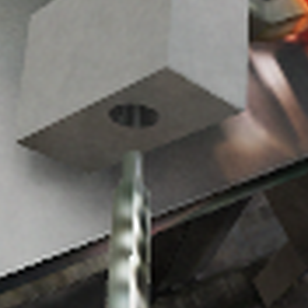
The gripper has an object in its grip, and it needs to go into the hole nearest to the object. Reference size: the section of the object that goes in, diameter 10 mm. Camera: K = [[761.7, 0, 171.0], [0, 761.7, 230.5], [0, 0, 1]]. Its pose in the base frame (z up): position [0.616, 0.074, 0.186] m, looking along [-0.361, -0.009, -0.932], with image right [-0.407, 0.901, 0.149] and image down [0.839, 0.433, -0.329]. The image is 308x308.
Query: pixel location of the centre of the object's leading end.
[132, 157]

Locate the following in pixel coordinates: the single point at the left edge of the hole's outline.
[108, 114]

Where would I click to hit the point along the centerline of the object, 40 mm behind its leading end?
[128, 280]

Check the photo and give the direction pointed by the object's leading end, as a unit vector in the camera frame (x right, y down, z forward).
[0.00, -0.82, 0.57]

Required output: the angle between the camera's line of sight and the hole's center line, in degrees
62°

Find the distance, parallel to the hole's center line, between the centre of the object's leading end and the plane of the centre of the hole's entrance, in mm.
11.1 mm

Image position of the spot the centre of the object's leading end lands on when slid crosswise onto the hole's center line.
[131, 152]

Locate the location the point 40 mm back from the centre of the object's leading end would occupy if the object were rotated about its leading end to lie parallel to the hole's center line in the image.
[122, 296]

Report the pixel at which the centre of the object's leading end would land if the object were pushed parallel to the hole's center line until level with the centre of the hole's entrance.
[135, 122]

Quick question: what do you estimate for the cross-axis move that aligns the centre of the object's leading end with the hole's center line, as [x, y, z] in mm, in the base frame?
[0.3, -0.7, 3.5]

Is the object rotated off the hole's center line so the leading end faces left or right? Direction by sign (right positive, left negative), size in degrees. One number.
-2

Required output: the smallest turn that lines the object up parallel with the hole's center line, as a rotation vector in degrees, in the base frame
[-6, 14, -1]

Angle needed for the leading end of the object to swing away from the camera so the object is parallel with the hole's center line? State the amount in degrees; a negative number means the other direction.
-15

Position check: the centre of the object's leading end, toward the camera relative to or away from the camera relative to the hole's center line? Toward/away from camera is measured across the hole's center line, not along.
Away

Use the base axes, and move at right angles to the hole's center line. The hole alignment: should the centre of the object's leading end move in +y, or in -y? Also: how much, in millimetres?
-y, 0.7 mm

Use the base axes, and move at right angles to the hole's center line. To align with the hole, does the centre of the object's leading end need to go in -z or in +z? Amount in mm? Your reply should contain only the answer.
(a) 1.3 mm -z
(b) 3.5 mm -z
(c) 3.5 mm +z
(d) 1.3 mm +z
c

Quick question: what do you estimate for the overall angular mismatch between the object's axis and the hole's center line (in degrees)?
15°
